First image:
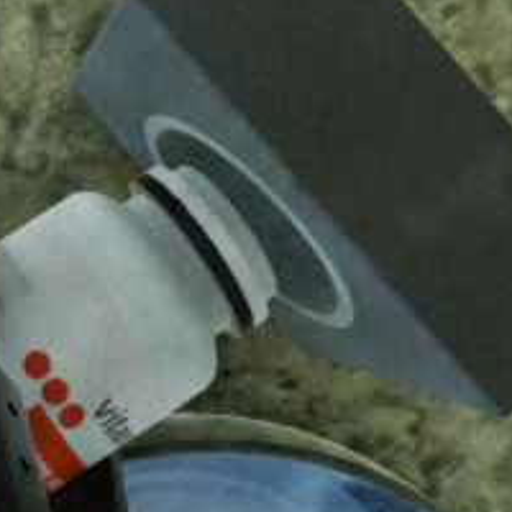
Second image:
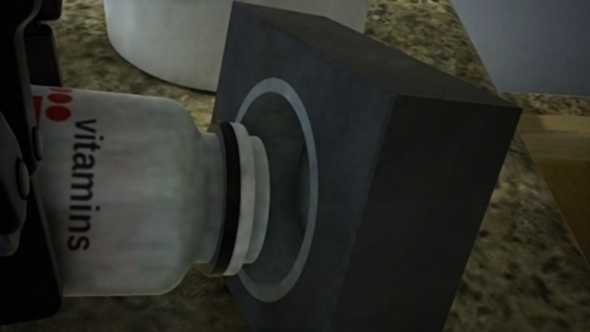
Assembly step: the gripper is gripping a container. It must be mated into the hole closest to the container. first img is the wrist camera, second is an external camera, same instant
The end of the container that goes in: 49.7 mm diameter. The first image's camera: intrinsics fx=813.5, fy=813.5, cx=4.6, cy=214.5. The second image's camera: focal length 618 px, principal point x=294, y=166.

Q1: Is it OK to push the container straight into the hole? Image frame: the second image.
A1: Not yet. Swing the container's tail end 8° to the near side, pivoting on its leading end. Shift the container 2.8 mm toward the top of the picture and 1.5 mm to the near side. Then guide it straight in.
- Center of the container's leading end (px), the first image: x=225, y=230
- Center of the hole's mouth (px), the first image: x=241, y=222
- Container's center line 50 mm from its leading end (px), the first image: x=34, y=357
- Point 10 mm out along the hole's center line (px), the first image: x=206, y=253
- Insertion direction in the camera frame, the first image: [0.75, -0.66, 0.06]
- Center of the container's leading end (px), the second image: x=251, y=199
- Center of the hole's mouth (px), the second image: x=263, y=189
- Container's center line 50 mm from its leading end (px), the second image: x=51, y=190
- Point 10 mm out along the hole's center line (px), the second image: x=228, y=188
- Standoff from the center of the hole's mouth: 2.9 mm
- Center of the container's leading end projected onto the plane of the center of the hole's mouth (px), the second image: x=260, y=199
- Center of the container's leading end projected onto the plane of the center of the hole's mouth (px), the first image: x=235, y=222
